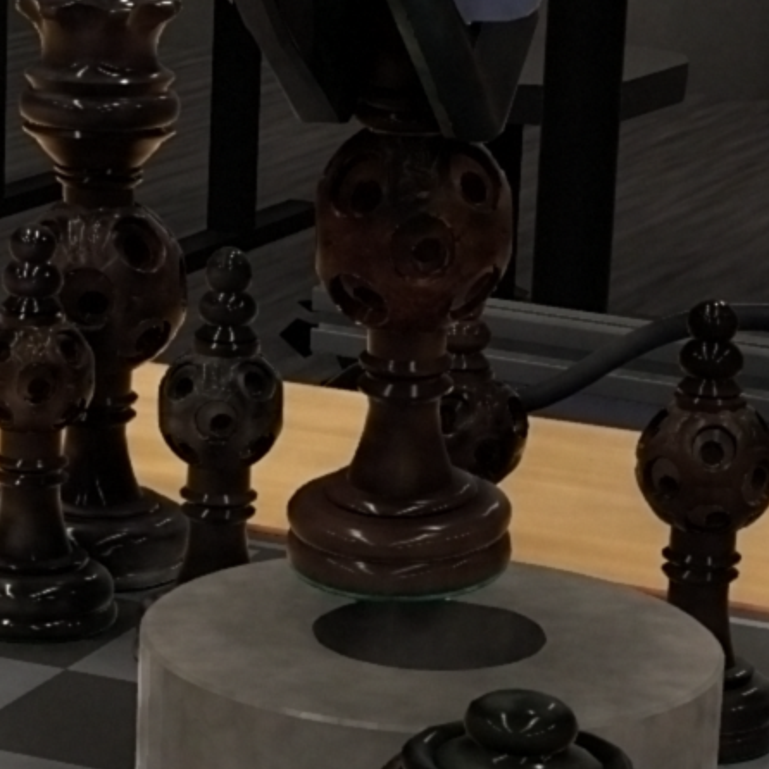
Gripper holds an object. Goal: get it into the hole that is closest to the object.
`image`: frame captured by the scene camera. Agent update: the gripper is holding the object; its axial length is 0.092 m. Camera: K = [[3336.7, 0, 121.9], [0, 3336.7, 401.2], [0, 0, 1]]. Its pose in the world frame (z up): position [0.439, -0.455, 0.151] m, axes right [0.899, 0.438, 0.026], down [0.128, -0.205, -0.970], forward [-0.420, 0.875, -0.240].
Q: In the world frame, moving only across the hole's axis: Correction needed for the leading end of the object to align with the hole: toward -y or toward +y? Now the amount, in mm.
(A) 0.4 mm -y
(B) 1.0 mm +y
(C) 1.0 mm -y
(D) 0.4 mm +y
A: B
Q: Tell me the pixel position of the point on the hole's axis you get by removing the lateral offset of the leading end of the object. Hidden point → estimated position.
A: [433, 568]
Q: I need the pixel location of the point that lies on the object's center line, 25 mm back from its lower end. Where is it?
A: [402, 388]
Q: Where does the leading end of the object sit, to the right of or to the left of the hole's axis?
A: Left
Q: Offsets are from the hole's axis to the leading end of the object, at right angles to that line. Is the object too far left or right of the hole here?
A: left
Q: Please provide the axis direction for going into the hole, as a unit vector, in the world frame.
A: [0.00, 0.00, -1.00]
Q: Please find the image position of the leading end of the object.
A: [396, 564]
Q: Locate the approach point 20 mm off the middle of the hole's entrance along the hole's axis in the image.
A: [437, 491]
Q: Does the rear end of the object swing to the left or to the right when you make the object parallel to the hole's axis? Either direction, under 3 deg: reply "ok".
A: ok
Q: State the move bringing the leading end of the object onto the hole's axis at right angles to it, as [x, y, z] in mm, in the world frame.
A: [5.0, 1.0, 0.0]
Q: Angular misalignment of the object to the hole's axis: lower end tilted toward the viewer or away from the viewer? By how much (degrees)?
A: 3 deg away
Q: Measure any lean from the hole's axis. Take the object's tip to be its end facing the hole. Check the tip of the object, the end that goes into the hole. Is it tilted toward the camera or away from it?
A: Away from it
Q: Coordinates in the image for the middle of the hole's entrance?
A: [430, 633]
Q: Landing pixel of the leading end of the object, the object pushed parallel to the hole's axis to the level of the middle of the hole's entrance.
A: [393, 629]
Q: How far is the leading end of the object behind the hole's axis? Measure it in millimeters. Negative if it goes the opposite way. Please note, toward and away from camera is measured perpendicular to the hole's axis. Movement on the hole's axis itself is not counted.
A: 0.8
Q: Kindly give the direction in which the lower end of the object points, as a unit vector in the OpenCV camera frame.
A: [-0.01, 0.96, 0.28]
